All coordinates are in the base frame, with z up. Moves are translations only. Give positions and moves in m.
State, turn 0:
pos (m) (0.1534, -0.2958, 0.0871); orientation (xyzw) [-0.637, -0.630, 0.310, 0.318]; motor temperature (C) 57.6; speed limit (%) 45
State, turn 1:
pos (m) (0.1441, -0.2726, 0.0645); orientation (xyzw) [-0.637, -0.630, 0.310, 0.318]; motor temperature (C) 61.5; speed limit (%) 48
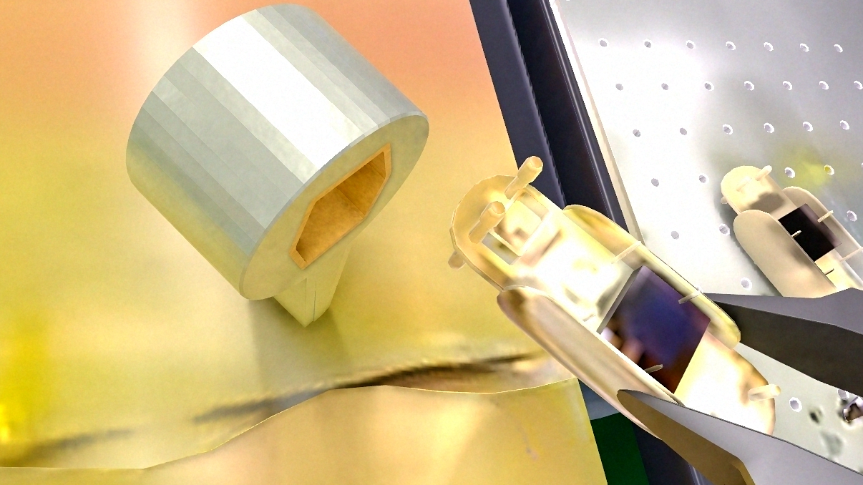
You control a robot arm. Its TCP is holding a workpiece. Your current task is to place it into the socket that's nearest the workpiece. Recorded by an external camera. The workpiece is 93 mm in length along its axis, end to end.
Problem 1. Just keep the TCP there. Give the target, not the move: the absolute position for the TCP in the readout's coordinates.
(0.1441, -0.2726, 0.0645)

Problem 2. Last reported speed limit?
48%

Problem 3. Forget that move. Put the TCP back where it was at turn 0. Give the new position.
(0.1534, -0.2958, 0.0871)
